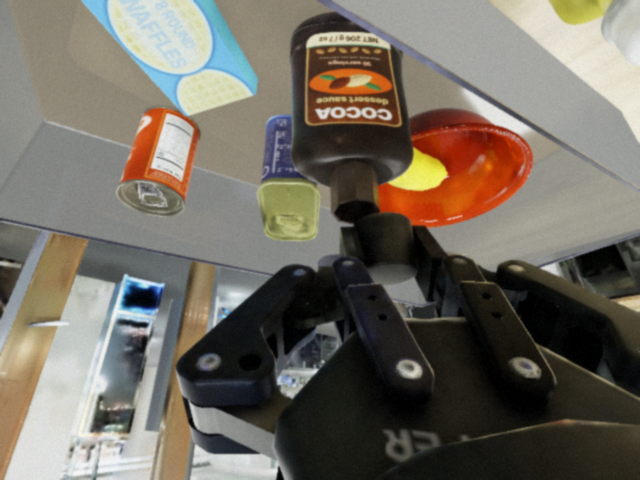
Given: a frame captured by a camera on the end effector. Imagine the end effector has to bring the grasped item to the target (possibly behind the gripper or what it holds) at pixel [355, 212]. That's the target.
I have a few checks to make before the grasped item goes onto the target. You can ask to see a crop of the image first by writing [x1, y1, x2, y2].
[300, 160, 460, 320]
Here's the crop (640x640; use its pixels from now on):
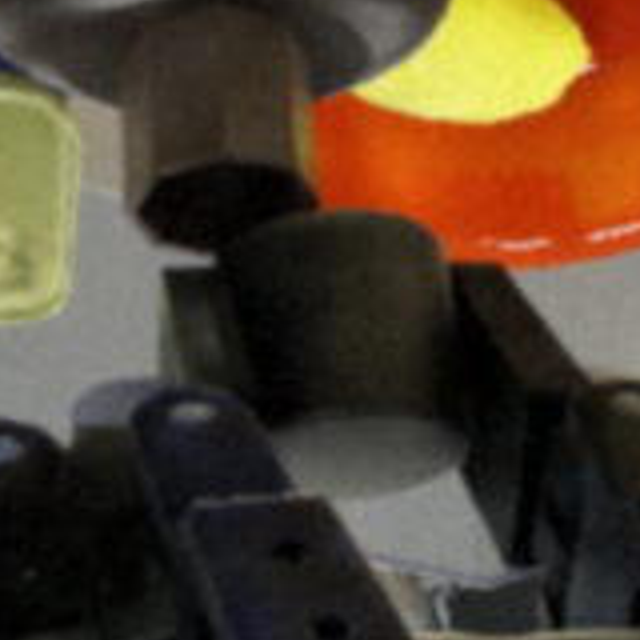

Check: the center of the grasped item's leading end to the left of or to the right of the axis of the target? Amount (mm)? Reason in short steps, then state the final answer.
Leading end at [324, 270], target at [221, 209]
Gap along the axis ≈ 7.8 mm
Pushed straight on, it lands at [319, 218]
Its miss has a component of 96.2 px right
Scale that way ≈ 7.8 px/mm
Offset = 96.2 / 7.8 = 12.3 mm
Answer: right, 12.3 mm

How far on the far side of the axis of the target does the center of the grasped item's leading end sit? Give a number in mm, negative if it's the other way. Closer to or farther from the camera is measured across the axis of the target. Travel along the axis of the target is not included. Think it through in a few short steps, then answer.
Leading end at [324, 270], target at [221, 209]
Gap along the axis ≈ 7.8 mm
Pushed straight on, it lands at [319, 218]
Its miss has a component of 16.5 px to the far side
Scale that way ≈ 4.04 px/mm
Offset = 16.5 / 4.04 = 4.1 mm
Answer: 4.1
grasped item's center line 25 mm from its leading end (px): [344, 453]
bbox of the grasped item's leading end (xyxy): [206, 206, 445, 325]
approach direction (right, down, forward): [0.00, -0.89, 0.46]
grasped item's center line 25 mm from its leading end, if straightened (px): [341, 453]
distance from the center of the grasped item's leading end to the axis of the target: 13.0 mm
